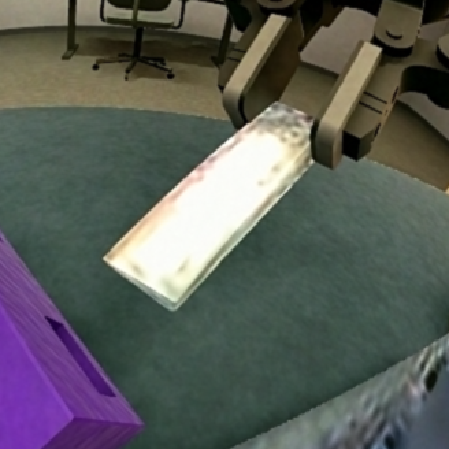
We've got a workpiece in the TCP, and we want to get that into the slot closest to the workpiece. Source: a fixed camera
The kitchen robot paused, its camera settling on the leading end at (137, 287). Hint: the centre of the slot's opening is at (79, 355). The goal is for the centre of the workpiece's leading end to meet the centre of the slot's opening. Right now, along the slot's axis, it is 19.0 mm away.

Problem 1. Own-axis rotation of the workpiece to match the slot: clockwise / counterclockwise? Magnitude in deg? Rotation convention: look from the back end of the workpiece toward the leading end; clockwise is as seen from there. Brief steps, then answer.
Across its leading end, its midline runs from (104, 266) to (175, 311)
Matched to the slot, that would run from (104, 267) to (175, 311)
So it's rolled about 1° counterclockwise
Final answer: 1° clockwise
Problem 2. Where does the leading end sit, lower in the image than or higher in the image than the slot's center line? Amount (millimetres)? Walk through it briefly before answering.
Leading end at (137, 287), slot at (79, 355)
Gap along the axis ≈ 19.0 mm
Pushed straight in, it lands at (73, 347)
Its miss has a component of 9.7 px toward the top of the picture
Scale that way ≈ 4.59 px/mm
Offset = 9.7 / 4.59 = 2.1 mm
Final answer: 2.1 mm higher
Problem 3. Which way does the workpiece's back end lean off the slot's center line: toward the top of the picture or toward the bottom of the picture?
Up
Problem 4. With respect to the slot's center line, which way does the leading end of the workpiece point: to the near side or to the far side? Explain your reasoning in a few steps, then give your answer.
If it were straight, the workpiece would be seen about 90° from end-on
It's seen about 109° from end-on
Its back end leans 109 - 90 = 19° to the far side, so its leading end points to the near side
Final answer: Near side
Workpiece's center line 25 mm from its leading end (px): (205, 216)
